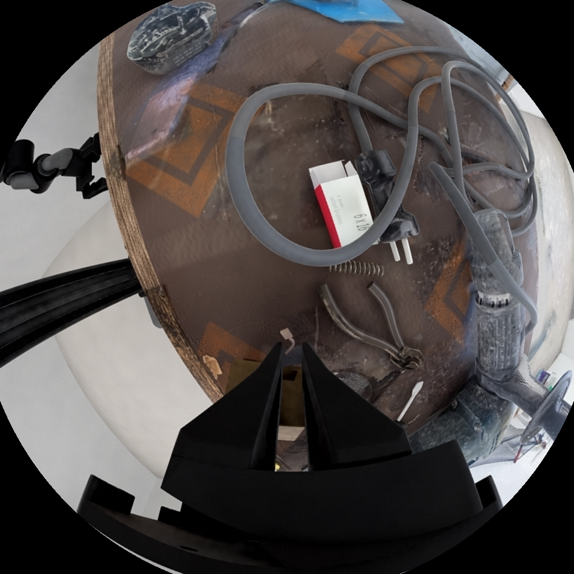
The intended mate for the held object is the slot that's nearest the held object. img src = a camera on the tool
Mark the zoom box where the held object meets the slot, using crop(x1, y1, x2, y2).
crop(240, 310, 340, 410)
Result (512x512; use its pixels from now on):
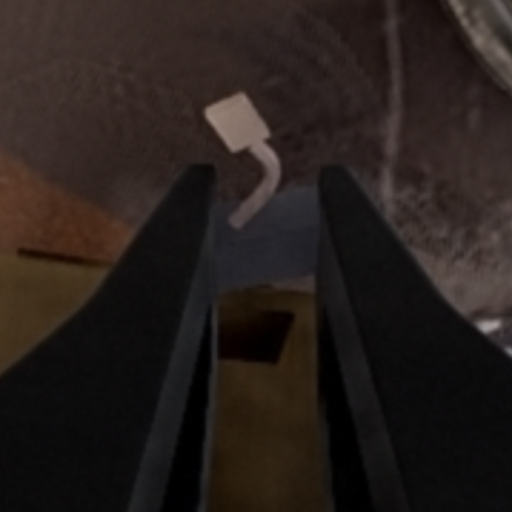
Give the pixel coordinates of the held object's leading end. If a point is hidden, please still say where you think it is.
(266, 265)
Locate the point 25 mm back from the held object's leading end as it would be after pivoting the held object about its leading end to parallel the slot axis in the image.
(307, 114)
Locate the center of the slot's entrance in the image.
(232, 332)
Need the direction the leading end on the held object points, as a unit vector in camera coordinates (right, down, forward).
[0.04, 0.78, 0.63]
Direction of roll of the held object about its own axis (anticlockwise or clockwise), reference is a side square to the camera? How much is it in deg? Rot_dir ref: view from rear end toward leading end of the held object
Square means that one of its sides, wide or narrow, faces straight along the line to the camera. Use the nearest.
Anticlockwise, 10 deg
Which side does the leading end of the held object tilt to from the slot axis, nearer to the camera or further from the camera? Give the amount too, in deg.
Further, 5 deg
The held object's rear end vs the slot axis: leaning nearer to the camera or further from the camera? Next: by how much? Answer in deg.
Nearer, 5 deg
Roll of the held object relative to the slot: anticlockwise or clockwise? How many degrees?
Anticlockwise, 14 deg
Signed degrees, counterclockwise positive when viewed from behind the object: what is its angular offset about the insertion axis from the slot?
+14
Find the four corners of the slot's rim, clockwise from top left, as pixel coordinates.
(171, 299), (295, 312), (294, 365), (166, 352)
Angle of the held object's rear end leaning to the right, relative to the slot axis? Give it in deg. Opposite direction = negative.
-9
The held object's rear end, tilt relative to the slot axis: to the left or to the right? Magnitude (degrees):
Left, 9 deg
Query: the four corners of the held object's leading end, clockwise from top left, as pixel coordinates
(206, 256), (316, 235), (327, 273), (214, 295)
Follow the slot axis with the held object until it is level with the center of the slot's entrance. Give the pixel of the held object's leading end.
(246, 334)
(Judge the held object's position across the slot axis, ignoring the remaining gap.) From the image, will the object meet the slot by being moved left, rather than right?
Yes
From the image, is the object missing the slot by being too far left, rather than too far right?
No
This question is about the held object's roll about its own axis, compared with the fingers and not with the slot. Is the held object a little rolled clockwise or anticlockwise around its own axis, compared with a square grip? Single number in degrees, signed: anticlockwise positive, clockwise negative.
+12
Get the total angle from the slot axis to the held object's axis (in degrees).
11 deg
